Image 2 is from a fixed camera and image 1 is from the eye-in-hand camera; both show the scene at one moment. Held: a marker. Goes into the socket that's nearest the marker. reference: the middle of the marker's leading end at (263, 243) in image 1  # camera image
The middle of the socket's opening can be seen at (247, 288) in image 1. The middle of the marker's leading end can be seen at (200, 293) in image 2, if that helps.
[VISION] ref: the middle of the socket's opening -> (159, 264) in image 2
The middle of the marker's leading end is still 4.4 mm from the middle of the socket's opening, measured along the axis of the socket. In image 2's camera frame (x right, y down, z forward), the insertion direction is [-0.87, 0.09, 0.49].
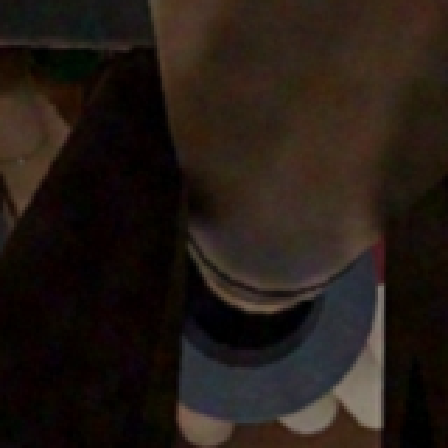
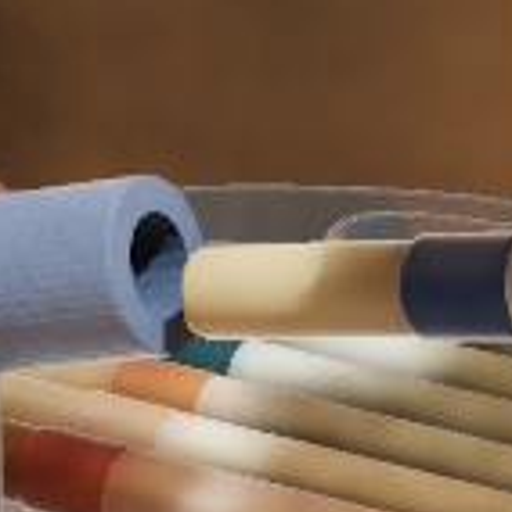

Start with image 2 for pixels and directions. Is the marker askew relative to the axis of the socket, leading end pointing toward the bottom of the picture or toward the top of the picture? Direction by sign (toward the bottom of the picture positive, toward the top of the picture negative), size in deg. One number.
-4.8

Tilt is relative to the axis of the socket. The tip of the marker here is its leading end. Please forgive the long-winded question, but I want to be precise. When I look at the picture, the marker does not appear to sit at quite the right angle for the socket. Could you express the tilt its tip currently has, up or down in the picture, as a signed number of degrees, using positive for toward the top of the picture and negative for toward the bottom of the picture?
+4.8°
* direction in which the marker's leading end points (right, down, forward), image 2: [-0.88, 0.00, 0.48]

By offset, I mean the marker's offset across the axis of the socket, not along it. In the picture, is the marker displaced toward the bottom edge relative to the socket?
Yes

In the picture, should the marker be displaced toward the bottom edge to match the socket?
No
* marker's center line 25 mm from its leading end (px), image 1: (273, 213)
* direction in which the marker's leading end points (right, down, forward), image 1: [-0.07, 0.23, 0.97]
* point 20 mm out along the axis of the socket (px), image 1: (244, 297)
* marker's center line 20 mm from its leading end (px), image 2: (368, 289)
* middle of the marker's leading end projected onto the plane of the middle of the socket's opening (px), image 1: (263, 243)
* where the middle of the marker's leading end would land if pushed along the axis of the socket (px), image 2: (165, 297)

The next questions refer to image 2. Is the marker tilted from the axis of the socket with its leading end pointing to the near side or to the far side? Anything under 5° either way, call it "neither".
neither
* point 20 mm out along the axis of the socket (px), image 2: (323, 244)

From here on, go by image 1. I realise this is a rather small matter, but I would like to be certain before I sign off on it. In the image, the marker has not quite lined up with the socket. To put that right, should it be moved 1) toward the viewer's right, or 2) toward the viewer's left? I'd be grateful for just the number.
2

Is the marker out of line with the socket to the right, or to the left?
right
